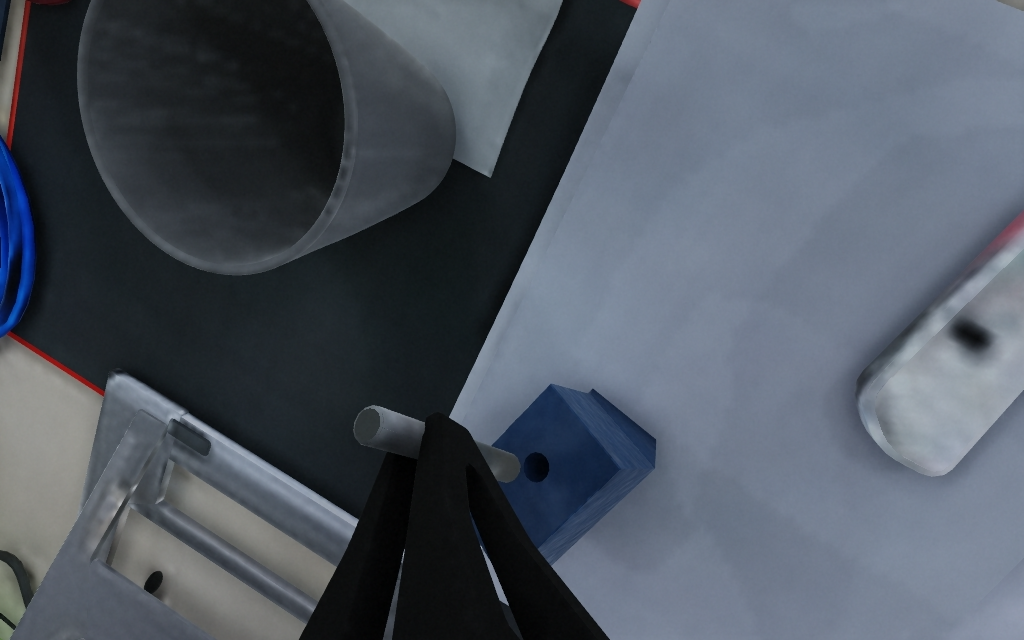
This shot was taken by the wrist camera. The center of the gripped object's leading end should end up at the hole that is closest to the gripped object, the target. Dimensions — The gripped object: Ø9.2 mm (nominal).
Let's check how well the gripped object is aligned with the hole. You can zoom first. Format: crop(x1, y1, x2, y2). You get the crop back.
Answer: crop(480, 410, 600, 530)
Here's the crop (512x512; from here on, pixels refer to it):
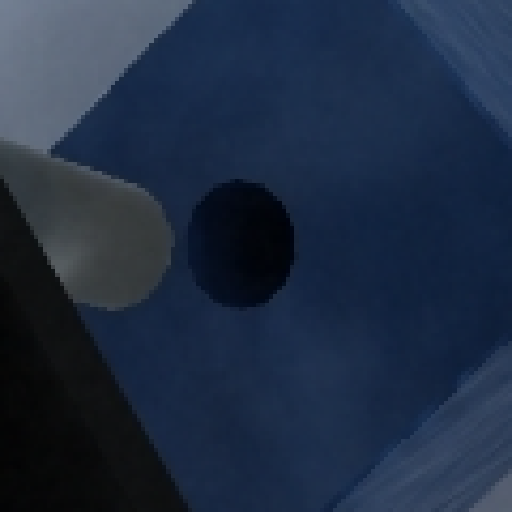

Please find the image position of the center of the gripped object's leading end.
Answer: [122, 247]

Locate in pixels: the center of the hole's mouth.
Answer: [239, 244]

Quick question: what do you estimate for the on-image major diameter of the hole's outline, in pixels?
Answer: 128

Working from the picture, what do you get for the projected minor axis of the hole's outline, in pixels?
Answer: 108

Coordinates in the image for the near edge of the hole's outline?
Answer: [295, 244]

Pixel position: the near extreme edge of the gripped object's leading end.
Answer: [177, 248]

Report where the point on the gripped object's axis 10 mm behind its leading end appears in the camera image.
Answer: [53, 226]

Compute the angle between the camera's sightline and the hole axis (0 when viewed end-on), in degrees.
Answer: 28

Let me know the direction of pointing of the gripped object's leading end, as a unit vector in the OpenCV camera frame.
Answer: [0.47, 0.36, 0.80]

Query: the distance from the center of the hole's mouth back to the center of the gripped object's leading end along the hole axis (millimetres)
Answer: 20.9

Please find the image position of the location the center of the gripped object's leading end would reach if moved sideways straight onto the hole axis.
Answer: [104, 244]

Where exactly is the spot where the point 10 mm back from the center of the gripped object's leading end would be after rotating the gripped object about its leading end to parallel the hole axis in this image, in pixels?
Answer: [48, 247]

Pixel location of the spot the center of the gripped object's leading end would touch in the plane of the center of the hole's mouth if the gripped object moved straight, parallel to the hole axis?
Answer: [256, 247]

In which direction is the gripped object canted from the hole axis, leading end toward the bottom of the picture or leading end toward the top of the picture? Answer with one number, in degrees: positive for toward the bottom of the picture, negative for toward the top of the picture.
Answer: 8

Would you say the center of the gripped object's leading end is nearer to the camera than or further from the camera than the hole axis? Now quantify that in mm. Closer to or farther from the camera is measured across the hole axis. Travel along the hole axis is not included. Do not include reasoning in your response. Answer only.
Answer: 1.5 mm nearer

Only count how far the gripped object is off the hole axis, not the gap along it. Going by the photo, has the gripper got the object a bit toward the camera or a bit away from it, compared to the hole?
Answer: A bit toward the camera, 1.5 mm.
